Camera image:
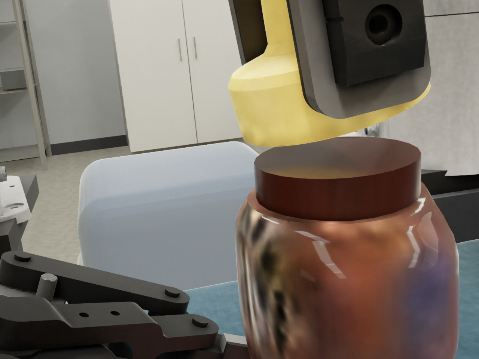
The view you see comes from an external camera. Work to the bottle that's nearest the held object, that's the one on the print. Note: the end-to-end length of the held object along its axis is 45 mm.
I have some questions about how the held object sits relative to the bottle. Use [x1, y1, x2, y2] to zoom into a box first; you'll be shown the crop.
[199, 10, 479, 290]
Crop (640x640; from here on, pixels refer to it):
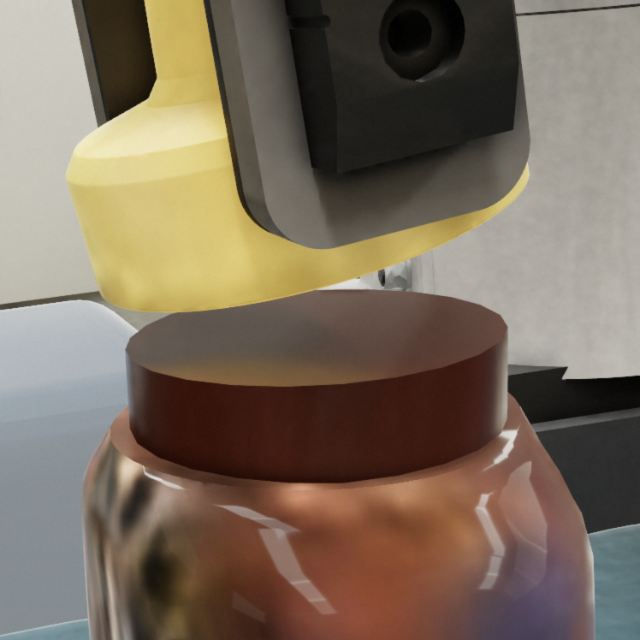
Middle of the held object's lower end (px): x=308, y=232
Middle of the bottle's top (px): x=310, y=330
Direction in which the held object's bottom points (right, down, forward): [0.32, 0.90, 0.31]
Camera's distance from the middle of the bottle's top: 14.1 cm
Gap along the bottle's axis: 10 mm
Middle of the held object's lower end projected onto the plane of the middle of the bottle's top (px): x=313, y=328
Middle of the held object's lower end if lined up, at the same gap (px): x=306, y=233
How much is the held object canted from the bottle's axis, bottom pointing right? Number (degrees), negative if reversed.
13
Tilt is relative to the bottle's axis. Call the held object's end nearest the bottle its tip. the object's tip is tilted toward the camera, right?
no
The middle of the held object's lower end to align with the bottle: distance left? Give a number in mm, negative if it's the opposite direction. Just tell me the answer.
0
